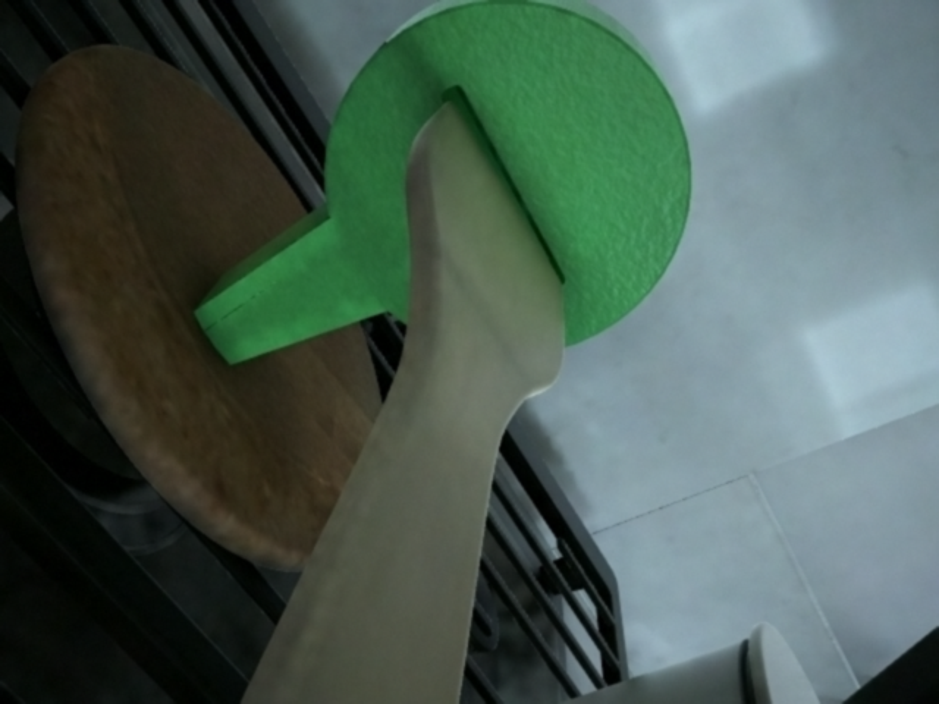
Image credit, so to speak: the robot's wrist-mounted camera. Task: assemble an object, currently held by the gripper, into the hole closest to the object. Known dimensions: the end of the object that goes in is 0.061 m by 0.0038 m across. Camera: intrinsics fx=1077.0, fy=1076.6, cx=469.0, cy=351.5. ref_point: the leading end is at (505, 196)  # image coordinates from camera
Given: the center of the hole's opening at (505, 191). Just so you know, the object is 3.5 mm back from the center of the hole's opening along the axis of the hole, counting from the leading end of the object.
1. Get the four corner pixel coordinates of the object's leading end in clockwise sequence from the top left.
(447, 110), (457, 105), (559, 277), (550, 282)
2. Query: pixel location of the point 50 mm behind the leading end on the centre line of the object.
(489, 250)
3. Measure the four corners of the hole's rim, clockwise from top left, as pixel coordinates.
(438, 93), (459, 82), (567, 282), (547, 292)
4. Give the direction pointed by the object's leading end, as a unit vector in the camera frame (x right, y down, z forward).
[0.10, -0.38, 0.92]
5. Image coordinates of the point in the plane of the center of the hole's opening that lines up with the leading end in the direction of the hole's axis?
(505, 192)
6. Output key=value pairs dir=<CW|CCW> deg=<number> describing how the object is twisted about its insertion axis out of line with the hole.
dir=CCW deg=3
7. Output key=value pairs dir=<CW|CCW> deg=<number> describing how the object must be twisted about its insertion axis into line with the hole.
dir=CW deg=3
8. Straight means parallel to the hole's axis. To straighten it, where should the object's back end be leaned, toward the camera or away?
It should be leaned away from the camera.
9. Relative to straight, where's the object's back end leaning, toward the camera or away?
It's leaning toward the camera.
